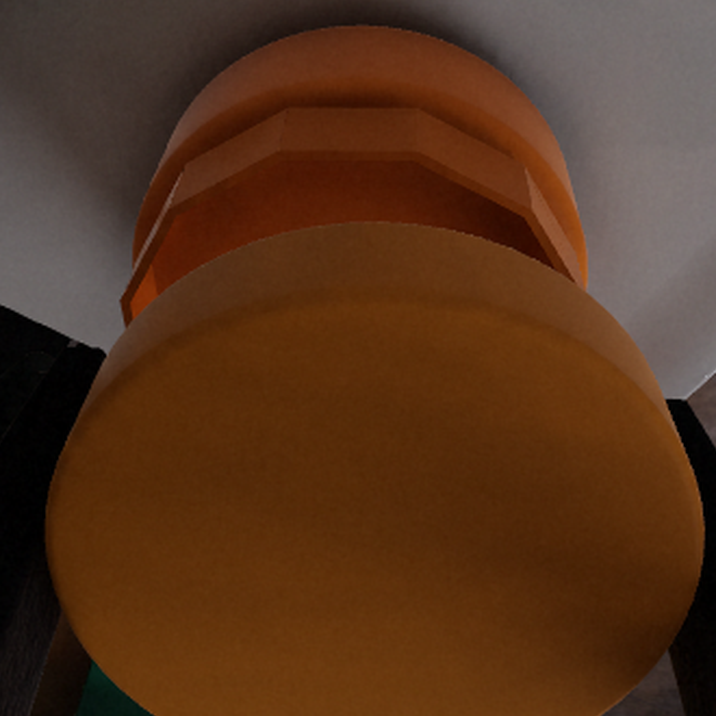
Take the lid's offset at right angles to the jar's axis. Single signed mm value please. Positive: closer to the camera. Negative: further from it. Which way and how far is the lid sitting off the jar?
-3
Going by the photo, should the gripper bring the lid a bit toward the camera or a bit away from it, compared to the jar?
A bit toward the camera, 3 mm.
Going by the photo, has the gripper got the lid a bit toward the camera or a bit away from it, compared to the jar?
A bit away from the camera, 3 mm.
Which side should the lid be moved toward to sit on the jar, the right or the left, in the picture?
left
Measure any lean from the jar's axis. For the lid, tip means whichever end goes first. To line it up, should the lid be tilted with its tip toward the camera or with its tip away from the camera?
Tilt it 6.3° with its tip toward the camera.
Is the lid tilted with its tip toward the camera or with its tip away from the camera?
It's tilted 6.3° with its tip away from the camera.
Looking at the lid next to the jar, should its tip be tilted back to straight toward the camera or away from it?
Its tip should be tilted back toward the camera.
